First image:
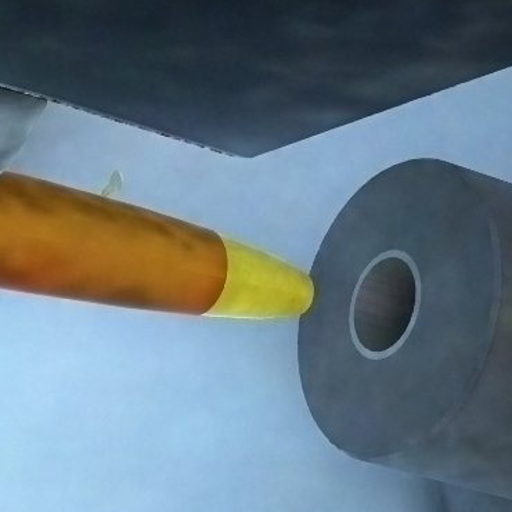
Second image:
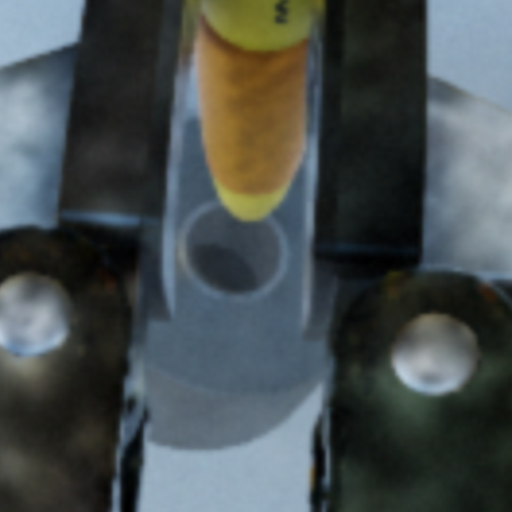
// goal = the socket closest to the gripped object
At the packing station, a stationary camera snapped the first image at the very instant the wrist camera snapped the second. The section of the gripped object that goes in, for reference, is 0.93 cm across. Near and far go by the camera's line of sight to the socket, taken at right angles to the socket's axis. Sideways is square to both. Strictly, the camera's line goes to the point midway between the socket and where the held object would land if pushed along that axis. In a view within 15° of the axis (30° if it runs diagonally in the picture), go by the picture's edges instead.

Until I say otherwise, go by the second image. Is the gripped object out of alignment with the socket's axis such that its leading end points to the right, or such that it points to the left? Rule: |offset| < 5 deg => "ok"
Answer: Right
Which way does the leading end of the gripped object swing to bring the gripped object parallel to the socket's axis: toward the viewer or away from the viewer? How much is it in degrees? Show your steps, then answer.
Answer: Leading end at (250, 202)
30 mm back along its center line: (256, 93)
If it were straight, that would be at (317, 80)
The difference has a component of 37.0 px toward the viewer
At about 8.73 px/mm, that's 37.0 / 8.73 = 4.2 mm
Its tail end leans asin(4.2 / 30) = 8° that way, so its leading end points away from the viewer
Answer: Toward, 8 deg
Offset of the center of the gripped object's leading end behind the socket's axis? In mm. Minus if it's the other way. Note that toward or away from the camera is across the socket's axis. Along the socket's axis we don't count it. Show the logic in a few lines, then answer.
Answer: The second image: leading end at (250, 202), socket at (233, 249)
The first image: leading end at (301, 294), socket at (383, 304)
Let g be the gap along the axis, d the offset away from the second image's camera, and s the offset to the right in the second image
s ≈ -1.1 mm
In the second image it looks 5.7 mm out along the axis: 0.43 g + 0.9 d + 0.01 s = 5.7
In the first image it looks 9.0 mm out along the axis: 0.83 g + 0.48 d + 0.28 s = 9.0
Solving: g = 10.4 mm, d = 1.4 mm
Answer: 1.4
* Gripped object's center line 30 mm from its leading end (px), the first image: (85, 248)
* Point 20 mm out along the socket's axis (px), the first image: (235, 260)
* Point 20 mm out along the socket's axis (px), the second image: (272, 181)
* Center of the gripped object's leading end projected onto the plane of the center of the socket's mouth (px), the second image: (231, 235)
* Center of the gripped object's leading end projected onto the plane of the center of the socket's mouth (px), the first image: (376, 316)
